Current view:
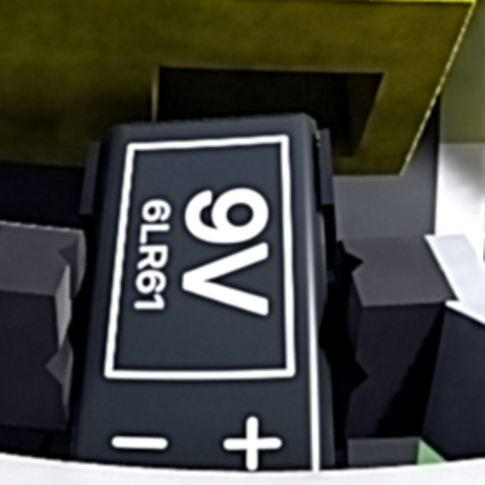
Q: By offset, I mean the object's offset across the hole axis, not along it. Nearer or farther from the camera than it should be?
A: nearer
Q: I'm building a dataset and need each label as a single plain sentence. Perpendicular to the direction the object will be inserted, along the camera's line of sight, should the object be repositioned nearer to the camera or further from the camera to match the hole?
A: It should be repositioned further from the camera.
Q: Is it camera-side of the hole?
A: Yes.
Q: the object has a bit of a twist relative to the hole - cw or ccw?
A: ccw
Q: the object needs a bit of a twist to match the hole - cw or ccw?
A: cw
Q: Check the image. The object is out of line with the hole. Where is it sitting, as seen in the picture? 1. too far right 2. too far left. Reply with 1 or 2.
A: 2
